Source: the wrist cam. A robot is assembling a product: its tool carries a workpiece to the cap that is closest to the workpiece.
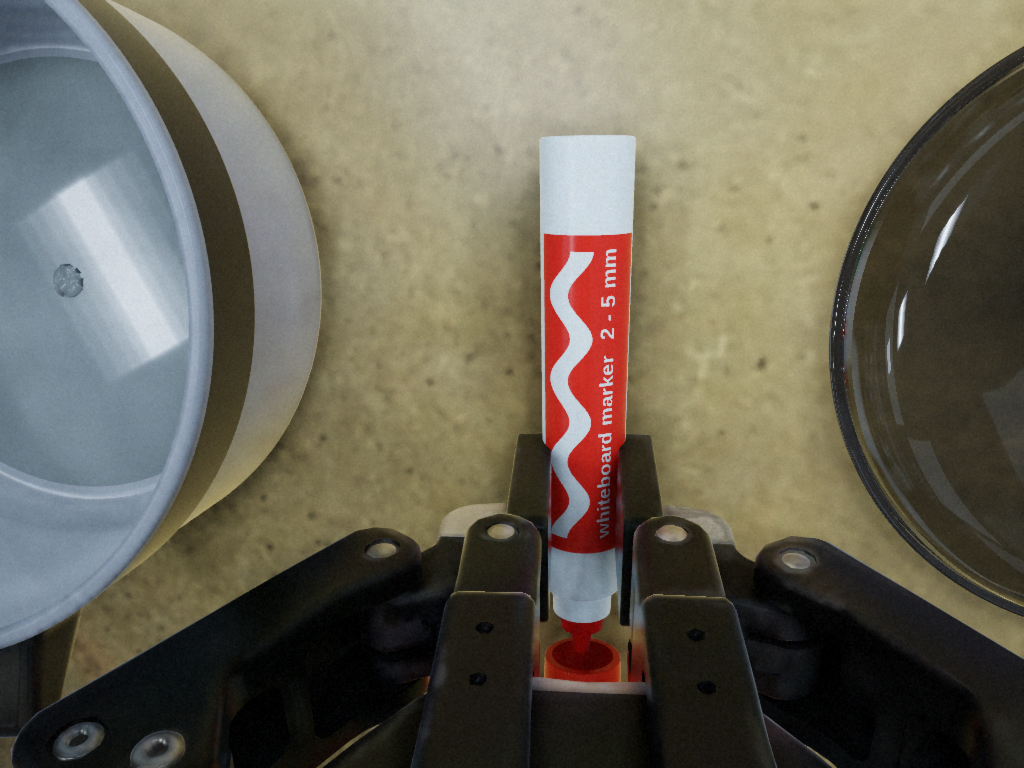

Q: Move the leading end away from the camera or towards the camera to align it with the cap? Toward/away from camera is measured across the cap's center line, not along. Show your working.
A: Leading end at (581, 648), cap at (582, 654)
Gap along the axis ≈ 0.5 mm
Pushed straight in, it lands at (581, 650)
Its miss has a component of 3.7 px away from the camera
Scale that way ≈ 2.26 px/mm
Offset = 3.7 / 2.26 = 1.6 mm
=> towards
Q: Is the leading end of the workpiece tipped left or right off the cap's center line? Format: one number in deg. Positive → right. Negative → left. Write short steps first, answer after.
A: Leading end at (581, 648)
50 mm back along its center line: (583, 432)
If it were straight, that would be at (584, 427)
The difference has a component of 0.8 px left
At about 4.85 px/mm, that's 0.8 / 4.85 = 0.2 mm
Its rear end leans asin(0.2 / 50) = 0° that way
=> 0
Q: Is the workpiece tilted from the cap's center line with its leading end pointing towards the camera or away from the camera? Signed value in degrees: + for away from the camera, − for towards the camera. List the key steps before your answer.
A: Leading end at (581, 648)
50 mm back along its center line: (583, 432)
If it were straight, that would be at (584, 427)
The difference has a component of 4.3 px towards the camera
At about 1.12 px/mm, that's 4.3 / 1.12 = 3.8 mm
Its rear end leans asin(3.8 / 50) = 4° that way, so its leading end points away from the camera
=> 4
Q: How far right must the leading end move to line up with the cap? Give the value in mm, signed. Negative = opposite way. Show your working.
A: Leading end at (581, 648), cap at (582, 654)
Gap along the axis ≈ 0.5 mm
Pushed straight in, it lands at (581, 650)
Its miss has a component of 1.4 px left
Scale that way ≈ 4.59 px/mm
Offset = 1.4 / 4.59 = 0.3 mm
=> 0.3
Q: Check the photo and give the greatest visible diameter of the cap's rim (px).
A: 62 px
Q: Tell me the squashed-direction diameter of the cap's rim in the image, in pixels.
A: 30 px
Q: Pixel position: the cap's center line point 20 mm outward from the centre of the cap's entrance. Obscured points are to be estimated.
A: (583, 568)
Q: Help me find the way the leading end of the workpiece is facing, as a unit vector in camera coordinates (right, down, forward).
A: [0.01, 0.97, 0.25]
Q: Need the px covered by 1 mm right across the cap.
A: 4.6
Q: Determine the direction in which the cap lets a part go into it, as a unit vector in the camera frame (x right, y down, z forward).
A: [0.00, 0.98, 0.18]
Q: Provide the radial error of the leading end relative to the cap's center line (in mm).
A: 1.7 mm
